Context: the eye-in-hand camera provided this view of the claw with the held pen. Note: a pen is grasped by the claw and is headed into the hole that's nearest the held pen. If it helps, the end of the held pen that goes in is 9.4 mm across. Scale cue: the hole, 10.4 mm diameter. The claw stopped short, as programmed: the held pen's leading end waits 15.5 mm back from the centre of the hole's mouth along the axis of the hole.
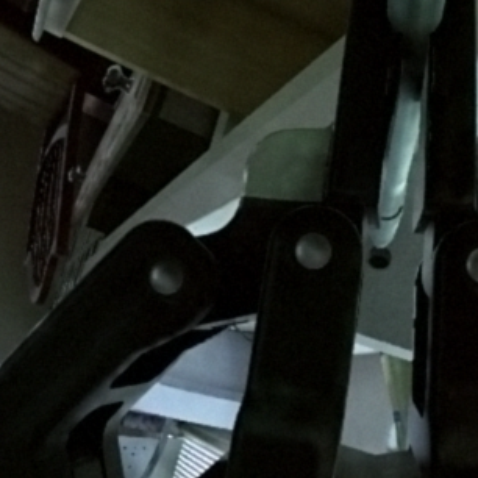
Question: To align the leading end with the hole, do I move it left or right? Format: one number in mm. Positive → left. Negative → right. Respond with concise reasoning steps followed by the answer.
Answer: Leading end at (380, 240), hole at (379, 257)
Gap along the axis ≈ 15.5 mm
Pushed straight in, it lands at (378, 250)
Its miss has a component of 1.5 px left
Scale that way ≈ 2.39 px/mm
Offset = 1.5 / 2.39 = 0.6 mm
=> -0.6
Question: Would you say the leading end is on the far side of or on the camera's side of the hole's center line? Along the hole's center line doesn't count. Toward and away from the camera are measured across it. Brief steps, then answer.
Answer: Leading end at (380, 240), hole at (379, 257)
Gap along the axis ≈ 15.5 mm
Pushed straight in, it lands at (378, 250)
Its miss has a component of 6.4 px away from the camera
Scale that way ≈ 2.26 px/mm
Offset = 6.4 / 2.26 = 2.8 mm
=> far side
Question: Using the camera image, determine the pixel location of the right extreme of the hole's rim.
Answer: (391, 259)
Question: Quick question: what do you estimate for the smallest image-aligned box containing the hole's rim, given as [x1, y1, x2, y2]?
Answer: [366, 245, 391, 269]
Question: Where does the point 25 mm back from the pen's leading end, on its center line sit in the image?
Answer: (383, 224)
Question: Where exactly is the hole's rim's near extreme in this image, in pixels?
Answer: (377, 269)
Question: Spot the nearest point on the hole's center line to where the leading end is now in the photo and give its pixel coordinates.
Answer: (381, 247)
